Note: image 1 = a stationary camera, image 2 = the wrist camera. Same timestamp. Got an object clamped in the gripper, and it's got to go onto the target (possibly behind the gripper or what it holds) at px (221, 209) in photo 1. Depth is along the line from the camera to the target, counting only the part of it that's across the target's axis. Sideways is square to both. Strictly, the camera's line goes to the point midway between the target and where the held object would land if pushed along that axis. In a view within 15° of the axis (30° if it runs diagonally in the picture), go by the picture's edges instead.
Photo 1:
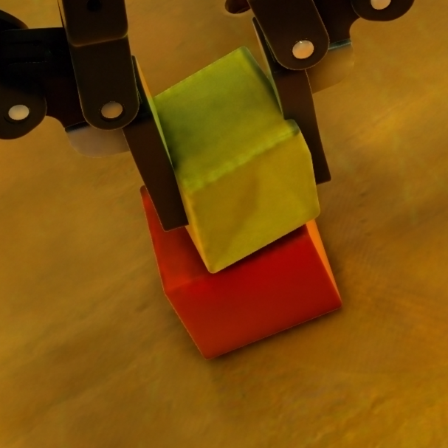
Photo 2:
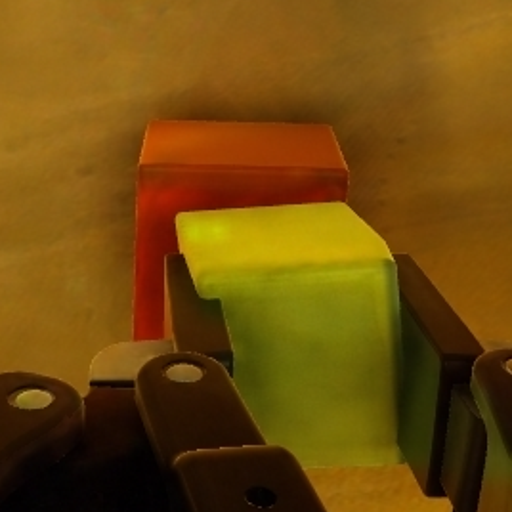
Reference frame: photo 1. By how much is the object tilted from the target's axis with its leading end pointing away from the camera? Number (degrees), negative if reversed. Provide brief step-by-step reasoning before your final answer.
Leading end at (241, 202)
20 mm back along its center line: (215, 146)
If it were straight, that would be at (215, 147)
The difference has a component of 1.1 px away from the camera
At about 3.04 px/mm, that's 1.1 / 3.04 = 0.4 mm
Its tail end leans asin(0.4 / 20) = 1° that way, so its leading end points towards the camera
Answer: -1
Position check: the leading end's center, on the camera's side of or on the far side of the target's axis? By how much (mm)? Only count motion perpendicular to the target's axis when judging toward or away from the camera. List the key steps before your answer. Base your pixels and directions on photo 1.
Photo 1: leading end at (241, 202), target at (221, 209)
Photo 2: leading end at (269, 291), target at (236, 265)
Let g be the gap along the axis, d the offset away from photo 1's camera, and s the offset to the right in photo 1
s ≈ 5.3 mm
In photo 1 it looks -0.6 mm out along the axis: 0.7 g + 0.72 d - 0.01 s = -0.6
In photo 2 it looks 5.2 mm out along the axis: 0.42 g - 0.91 d + 0.03 s = 5.2
Solving: g = 3.3 mm, d = -4.0 mm
Answer: Camera's side, 4.0 mm
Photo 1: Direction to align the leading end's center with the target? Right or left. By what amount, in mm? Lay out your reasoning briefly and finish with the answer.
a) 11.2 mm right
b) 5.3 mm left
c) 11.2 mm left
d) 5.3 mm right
Leading end at (241, 202), target at (221, 209)
Gap along the axis ≈ 3.3 mm
Pushed straight on, it lands at (246, 211)
Its miss has a component of 22.1 px right
Scale that way ≈ 4.19 px/mm
Offset = 22.1 / 4.19 = 5.3 mm
Answer: b
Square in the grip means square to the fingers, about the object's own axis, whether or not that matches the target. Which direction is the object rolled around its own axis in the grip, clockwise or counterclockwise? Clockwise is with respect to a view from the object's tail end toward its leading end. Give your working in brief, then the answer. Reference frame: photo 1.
Across its leading end, its midline runs from (187, 231) to (296, 173)
Square in the fingers, that would run from (184, 224) to (299, 179)
So it's rolled about 9° counterclockwise
Answer: Counterclockwise
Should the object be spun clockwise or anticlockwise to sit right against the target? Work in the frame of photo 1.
clockwise
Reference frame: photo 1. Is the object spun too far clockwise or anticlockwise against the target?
anticlockwise
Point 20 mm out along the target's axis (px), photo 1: (193, 155)
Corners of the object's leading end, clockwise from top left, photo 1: (163, 187), (270, 131), (324, 217), (211, 277)
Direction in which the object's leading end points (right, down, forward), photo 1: [0.27, 0.63, 0.73]
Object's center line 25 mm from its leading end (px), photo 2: (281, 361)
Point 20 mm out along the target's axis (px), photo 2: (242, 317)
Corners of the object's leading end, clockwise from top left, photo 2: (174, 211), (346, 192), (360, 369), (198, 384)
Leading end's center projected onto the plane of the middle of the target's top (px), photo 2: (267, 283)
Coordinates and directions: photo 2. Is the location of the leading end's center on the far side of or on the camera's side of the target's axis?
Far side
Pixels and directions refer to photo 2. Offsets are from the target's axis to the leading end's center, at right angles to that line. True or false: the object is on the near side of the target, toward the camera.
False
